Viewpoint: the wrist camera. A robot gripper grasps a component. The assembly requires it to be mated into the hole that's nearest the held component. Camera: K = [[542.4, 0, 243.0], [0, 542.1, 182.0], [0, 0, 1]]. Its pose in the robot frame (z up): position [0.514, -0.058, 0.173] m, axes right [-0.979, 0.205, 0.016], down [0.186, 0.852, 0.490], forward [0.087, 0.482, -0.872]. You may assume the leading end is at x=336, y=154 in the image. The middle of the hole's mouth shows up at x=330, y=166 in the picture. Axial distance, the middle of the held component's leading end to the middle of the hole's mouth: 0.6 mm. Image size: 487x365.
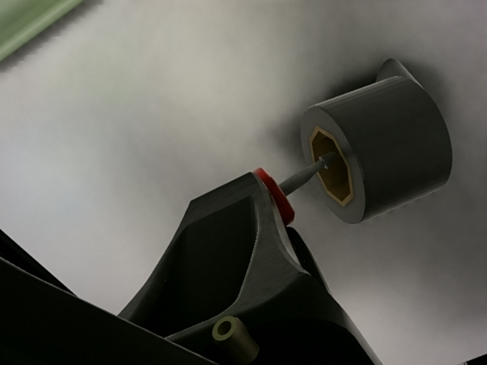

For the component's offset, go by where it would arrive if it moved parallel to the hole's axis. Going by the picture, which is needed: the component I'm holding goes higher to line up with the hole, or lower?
lower
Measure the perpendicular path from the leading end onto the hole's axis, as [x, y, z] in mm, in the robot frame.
[2.2, 6.8, -5.6]
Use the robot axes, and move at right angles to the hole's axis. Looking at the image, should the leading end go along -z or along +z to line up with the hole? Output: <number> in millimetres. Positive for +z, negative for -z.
-5.6
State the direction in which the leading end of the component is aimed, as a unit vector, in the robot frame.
[-0.91, -0.27, -0.32]
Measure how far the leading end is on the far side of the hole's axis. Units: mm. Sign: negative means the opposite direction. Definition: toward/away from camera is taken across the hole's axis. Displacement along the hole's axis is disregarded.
-8.7
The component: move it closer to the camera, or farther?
Farther
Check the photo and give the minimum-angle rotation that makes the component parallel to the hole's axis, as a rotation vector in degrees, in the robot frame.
[6, -2, -15]
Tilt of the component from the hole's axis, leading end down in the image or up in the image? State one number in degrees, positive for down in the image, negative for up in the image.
-13
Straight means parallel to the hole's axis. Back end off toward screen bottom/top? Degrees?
Toward screen bottom, 13°
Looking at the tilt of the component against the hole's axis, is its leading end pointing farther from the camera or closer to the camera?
closer
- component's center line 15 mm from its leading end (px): x=292, y=183
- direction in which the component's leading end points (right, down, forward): [0.83, -0.56, 0.07]
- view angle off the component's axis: 76°
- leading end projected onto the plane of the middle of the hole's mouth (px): x=337, y=153
